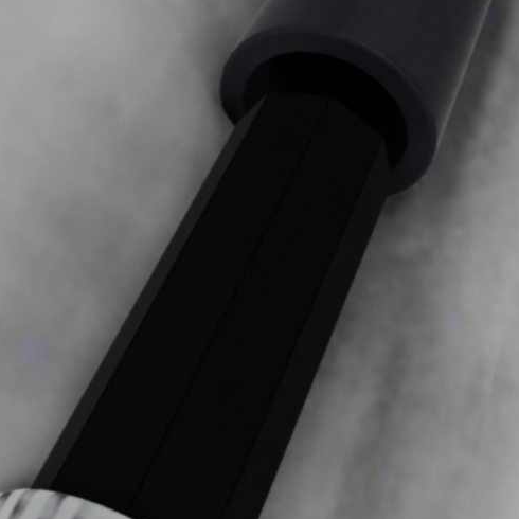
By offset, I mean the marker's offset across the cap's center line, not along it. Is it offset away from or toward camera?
Toward
